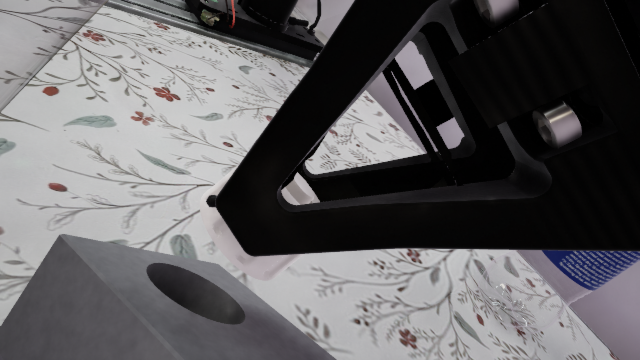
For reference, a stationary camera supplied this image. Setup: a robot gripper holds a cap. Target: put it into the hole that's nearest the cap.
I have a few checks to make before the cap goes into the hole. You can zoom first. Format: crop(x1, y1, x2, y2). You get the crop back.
crop(80, 100, 340, 360)
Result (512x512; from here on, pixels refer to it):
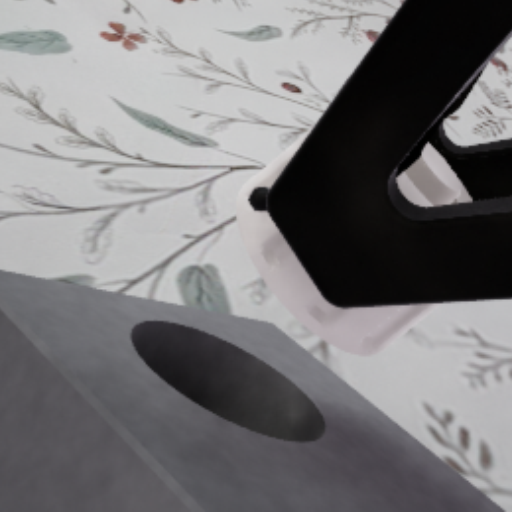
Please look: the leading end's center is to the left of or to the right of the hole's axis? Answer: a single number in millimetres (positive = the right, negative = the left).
1.9
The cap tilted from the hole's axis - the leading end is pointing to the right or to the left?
Left
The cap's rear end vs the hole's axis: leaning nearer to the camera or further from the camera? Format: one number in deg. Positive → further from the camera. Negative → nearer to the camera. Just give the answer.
-19
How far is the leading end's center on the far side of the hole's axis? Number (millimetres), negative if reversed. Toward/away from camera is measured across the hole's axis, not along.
-4.0
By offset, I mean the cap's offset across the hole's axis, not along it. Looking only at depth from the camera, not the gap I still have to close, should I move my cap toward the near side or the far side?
Toward the far side.
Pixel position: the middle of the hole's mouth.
[232, 378]
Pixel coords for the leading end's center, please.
[318, 263]
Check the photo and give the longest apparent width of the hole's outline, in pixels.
219
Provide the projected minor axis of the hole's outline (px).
70
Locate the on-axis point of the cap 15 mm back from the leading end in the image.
[403, 194]
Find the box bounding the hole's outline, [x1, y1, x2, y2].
[131, 320, 325, 442]
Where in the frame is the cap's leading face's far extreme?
[347, 233]
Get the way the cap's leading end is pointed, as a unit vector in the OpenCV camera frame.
[-0.76, 0.62, 0.21]
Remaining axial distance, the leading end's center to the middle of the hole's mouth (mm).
19.5 mm
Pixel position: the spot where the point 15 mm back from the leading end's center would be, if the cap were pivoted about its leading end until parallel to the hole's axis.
[378, 165]
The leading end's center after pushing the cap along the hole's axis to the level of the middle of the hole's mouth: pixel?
[239, 393]
